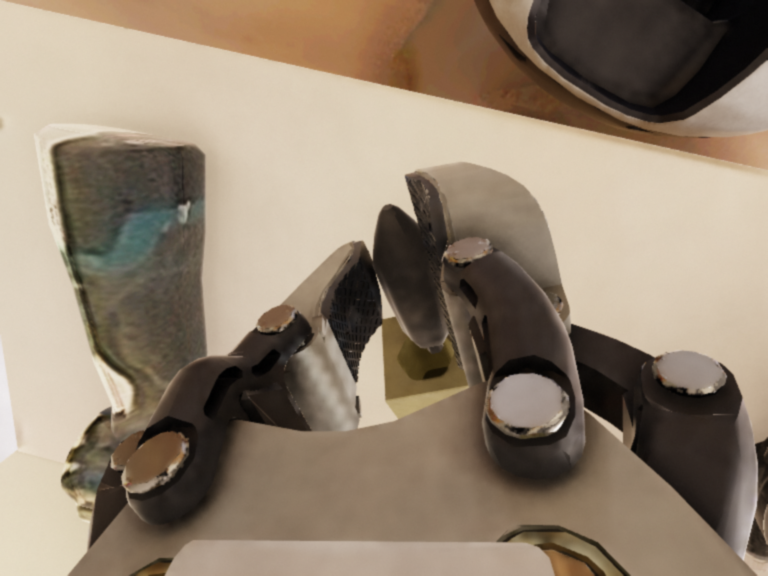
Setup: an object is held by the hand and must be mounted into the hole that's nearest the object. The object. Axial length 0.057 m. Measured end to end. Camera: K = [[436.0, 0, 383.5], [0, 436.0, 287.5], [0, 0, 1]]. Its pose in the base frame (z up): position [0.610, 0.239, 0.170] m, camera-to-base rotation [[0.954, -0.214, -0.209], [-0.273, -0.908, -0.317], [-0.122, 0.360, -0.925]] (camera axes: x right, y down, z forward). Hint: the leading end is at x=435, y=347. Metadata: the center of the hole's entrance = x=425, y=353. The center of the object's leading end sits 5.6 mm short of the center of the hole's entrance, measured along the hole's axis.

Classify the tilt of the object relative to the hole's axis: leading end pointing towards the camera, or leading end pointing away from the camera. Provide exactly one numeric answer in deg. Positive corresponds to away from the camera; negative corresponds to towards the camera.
-11
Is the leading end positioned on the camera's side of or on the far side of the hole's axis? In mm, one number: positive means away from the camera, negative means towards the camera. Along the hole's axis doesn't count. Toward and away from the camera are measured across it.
-2.8
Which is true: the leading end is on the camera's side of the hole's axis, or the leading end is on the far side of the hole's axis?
Camera's side
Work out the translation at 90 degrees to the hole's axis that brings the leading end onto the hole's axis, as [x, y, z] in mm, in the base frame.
[-4.7, 0.8, -1.4]
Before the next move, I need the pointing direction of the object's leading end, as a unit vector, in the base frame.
[0.00, -0.95, -0.33]
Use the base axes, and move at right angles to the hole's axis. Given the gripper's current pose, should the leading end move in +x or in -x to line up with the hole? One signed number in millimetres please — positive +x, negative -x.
-4.7
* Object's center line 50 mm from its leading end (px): x=394, y=228
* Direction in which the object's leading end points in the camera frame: [0.30, 0.74, 0.60]
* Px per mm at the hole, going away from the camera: 2.4
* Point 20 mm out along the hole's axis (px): x=411, y=324
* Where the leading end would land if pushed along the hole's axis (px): x=438, y=355
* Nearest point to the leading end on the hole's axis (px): x=421, y=346
